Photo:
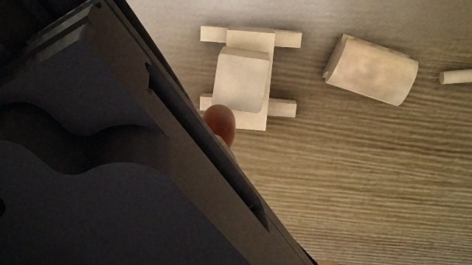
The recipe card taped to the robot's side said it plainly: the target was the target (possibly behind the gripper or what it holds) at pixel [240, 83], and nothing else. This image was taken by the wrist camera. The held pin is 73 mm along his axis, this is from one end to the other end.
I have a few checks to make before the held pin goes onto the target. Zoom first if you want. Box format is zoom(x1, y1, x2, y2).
zoom(110, 10, 330, 230)
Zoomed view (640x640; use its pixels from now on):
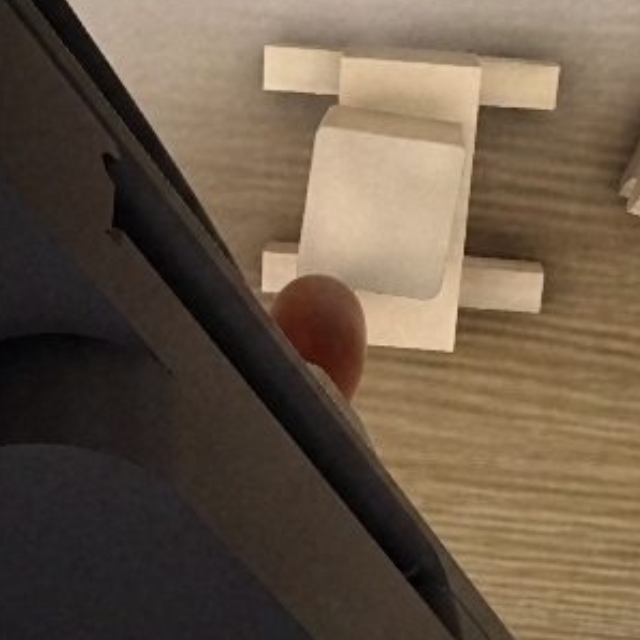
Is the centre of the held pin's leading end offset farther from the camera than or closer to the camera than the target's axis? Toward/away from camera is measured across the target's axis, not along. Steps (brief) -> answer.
Leading end at (317, 314), target at (379, 214)
Gap along the axis ≈ 8.9 mm
Pushed straight on, it lands at (321, 300)
Its miss has a component of 96.1 px farther from the camera
Scale that way ≈ 5.07 px/mm
Offset = 96.1 / 5.07 = 19.0 mm
So: Farther
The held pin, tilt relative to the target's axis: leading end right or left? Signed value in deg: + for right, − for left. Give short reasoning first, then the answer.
Leading end at (317, 314)
20 mm back along its center line: (310, 355)
If it were straight, that would be at (307, 350)
The difference has a component of 4.0 px right
At about 5.88 px/mm, that's 4.0 / 5.88 = 0.7 mm
Its rear end leans asin(0.7 / 20) = 2° that way, so its leading end points left
So: -2
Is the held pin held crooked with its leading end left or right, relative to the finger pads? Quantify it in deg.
0°
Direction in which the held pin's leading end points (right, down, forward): [0.02, -0.38, 0.92]
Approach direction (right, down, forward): [0.05, -0.34, 0.94]
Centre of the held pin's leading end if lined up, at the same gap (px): (377, 226)
